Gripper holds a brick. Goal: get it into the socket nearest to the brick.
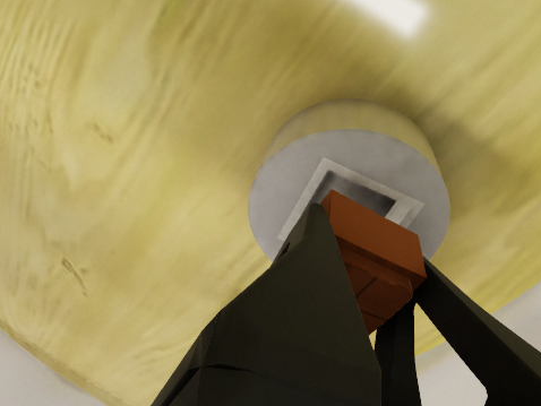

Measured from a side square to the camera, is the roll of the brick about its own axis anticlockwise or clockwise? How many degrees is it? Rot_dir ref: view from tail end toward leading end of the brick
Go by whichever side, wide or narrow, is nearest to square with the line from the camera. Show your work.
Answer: Across its leading end, its midline runs from (303, 224) to (388, 266)
Square to the camera, that would run from (296, 245) to (398, 246)
So it's rolled about 33° clockwise
Final answer: 33 degrees clockwise
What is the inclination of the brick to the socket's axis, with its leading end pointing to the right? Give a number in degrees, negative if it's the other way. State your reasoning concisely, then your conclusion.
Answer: Leading end at (347, 247)
10 mm back along its center line: (347, 269)
If it were straight, that would be at (347, 268)
The difference has a component of 0.4 px to the right
At about 3.43 px/mm, that's 0.4 / 3.43 = 0.1 mm
Its tail end leans asin(0.1 / 10) = 1° that way, so its leading end points to the left
Final answer: -1
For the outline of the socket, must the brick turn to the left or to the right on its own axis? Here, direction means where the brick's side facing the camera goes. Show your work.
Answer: Across its leading end, its midline runs from (303, 224) to (388, 266)
Matched to the socket, that would run from (301, 228) to (391, 263)
So it's rolled about 6° to the right
Final answer: left
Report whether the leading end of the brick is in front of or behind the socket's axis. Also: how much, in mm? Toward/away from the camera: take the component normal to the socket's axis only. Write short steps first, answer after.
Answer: Leading end at (347, 247), socket at (348, 222)
Gap along the axis ≈ 18.7 mm
Pushed straight in, it lands at (348, 212)
Its miss has a component of 9.9 px toward the viewer
Scale that way ≈ 2.25 px/mm
Offset = 9.9 / 2.25 = 4.4 mm
Final answer: 4.4 mm in front
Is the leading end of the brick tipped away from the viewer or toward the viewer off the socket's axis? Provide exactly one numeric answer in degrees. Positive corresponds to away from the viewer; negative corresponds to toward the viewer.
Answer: -1
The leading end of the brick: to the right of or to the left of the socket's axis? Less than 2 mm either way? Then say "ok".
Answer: ok
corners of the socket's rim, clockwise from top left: (328, 169), (411, 207), (366, 267), (288, 235)
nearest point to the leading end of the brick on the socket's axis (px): (347, 257)
